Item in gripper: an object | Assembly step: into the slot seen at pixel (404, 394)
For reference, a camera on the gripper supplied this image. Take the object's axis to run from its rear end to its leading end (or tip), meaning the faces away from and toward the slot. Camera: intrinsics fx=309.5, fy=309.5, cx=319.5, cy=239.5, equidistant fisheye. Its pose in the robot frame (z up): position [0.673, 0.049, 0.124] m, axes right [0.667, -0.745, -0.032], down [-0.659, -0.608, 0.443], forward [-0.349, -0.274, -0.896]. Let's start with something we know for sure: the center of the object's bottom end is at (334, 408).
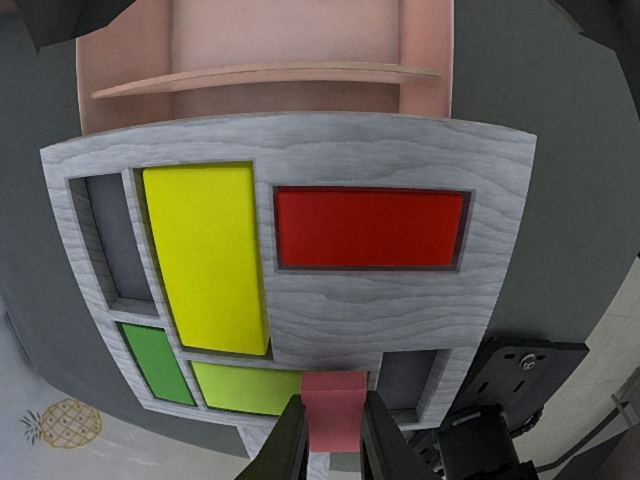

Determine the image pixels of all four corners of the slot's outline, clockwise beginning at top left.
(382, 352), (451, 349), (419, 424), (366, 427)
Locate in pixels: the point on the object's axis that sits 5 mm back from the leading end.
(334, 420)
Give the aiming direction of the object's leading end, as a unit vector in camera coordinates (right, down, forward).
[0.02, -0.44, 0.90]
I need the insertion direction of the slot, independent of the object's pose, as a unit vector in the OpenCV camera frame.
[0.03, -0.44, 0.90]
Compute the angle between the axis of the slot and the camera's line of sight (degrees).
56.5 degrees
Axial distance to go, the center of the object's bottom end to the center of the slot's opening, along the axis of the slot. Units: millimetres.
3.2 mm
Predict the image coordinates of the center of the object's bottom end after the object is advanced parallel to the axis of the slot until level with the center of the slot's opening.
(334, 401)
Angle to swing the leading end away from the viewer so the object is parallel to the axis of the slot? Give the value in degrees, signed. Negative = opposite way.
-0.3
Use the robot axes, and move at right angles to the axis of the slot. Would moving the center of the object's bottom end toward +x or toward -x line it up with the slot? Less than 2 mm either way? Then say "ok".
+x
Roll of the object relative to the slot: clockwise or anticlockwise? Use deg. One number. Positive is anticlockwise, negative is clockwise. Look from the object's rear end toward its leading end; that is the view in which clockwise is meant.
2.8
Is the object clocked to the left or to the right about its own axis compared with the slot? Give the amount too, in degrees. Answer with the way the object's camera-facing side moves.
left, 2.8 degrees
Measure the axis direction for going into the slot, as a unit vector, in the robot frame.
[0.00, 0.00, -1.00]
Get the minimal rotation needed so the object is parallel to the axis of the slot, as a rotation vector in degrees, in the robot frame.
[0, -1, 0]
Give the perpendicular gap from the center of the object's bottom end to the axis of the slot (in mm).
24.9 mm
